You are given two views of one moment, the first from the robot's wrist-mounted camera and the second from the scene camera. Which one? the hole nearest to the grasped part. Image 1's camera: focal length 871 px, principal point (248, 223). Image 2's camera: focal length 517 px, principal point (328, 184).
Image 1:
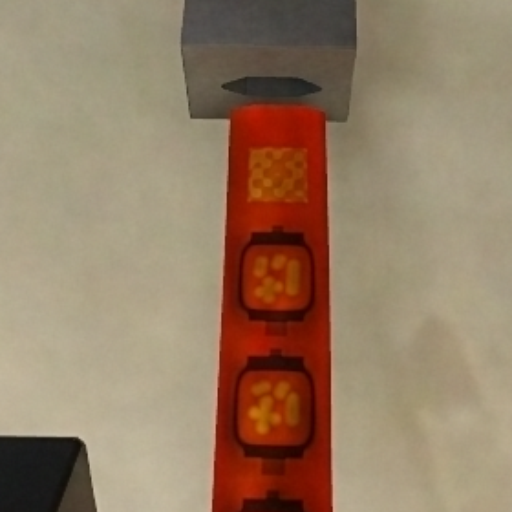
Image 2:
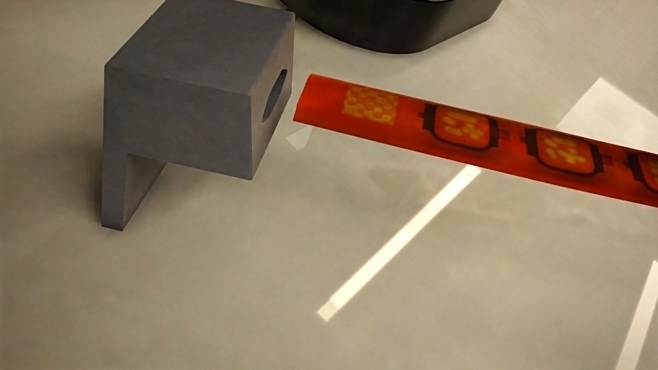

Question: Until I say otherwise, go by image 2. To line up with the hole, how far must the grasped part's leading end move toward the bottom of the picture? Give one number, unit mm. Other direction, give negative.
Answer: 1.2
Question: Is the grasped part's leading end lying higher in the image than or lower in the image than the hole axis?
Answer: Higher
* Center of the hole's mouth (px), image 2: (275, 93)
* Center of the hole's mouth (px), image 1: (271, 86)
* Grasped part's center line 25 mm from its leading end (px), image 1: (276, 204)
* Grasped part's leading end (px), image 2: (301, 94)
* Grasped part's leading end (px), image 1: (277, 109)
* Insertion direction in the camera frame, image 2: [-0.97, -0.22, 0.08]
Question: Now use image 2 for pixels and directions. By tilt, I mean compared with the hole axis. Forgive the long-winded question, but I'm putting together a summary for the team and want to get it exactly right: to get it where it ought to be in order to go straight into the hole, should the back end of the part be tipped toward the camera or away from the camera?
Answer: Toward
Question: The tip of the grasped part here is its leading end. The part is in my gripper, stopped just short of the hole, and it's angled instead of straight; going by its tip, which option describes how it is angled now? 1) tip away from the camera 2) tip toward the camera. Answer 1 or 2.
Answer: 2
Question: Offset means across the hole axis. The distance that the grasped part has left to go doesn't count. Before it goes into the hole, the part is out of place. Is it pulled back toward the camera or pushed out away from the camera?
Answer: Pushed out
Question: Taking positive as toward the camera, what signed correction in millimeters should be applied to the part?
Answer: +1.1 mm
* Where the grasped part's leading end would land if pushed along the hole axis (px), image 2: (277, 89)
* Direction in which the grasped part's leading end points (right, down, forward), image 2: [-0.97, -0.24, 0.03]
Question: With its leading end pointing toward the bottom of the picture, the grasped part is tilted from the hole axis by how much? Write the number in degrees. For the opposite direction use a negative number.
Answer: -1.8
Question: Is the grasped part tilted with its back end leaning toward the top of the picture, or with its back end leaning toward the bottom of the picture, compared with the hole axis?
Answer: Down
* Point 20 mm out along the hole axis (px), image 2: (347, 108)
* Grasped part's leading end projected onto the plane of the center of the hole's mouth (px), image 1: (278, 86)
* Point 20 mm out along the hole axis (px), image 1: (269, 156)
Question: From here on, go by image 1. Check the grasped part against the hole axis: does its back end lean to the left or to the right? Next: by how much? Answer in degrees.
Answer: Right, 0.9°
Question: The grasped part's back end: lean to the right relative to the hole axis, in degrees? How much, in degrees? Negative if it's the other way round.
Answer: 0.9
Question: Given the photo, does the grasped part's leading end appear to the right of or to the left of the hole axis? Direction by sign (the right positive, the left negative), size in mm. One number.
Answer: 1.6
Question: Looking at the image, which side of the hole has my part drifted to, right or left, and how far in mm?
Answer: Right, 1.6 mm
